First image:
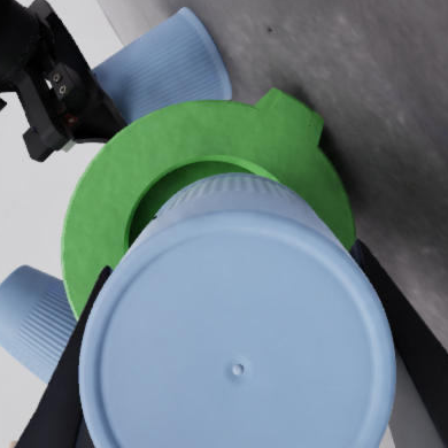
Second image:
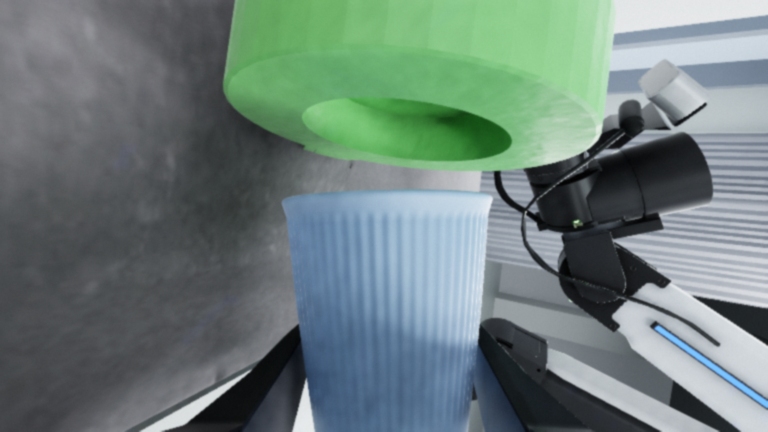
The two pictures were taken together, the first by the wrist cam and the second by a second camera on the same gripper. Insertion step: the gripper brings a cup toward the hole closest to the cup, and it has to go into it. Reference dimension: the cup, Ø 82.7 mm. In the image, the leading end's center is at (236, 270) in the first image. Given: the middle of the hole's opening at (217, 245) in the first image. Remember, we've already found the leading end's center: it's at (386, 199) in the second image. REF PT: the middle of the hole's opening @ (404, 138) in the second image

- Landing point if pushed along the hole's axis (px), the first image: (227, 262)
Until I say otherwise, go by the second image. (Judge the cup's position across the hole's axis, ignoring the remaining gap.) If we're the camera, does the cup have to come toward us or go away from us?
away from us
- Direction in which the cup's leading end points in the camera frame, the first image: [-0.02, 0.07, 1.00]
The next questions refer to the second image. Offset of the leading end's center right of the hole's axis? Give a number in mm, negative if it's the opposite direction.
-4.1
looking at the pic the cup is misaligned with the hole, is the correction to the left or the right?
to the right
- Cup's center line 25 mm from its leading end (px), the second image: (387, 260)
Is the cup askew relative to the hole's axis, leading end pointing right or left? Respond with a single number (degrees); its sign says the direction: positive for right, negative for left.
-9
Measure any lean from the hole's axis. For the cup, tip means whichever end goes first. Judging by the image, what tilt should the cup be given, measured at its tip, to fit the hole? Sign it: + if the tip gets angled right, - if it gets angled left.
9°
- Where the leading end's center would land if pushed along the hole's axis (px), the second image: (395, 131)
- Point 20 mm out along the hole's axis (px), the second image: (398, 183)
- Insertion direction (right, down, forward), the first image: [-0.16, 0.09, 0.98]
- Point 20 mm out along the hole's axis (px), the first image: (222, 249)
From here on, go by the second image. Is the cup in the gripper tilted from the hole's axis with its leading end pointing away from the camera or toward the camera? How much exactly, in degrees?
0 degrees
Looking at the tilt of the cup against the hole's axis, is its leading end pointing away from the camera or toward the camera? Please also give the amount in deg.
0 degrees
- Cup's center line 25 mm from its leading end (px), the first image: (236, 282)
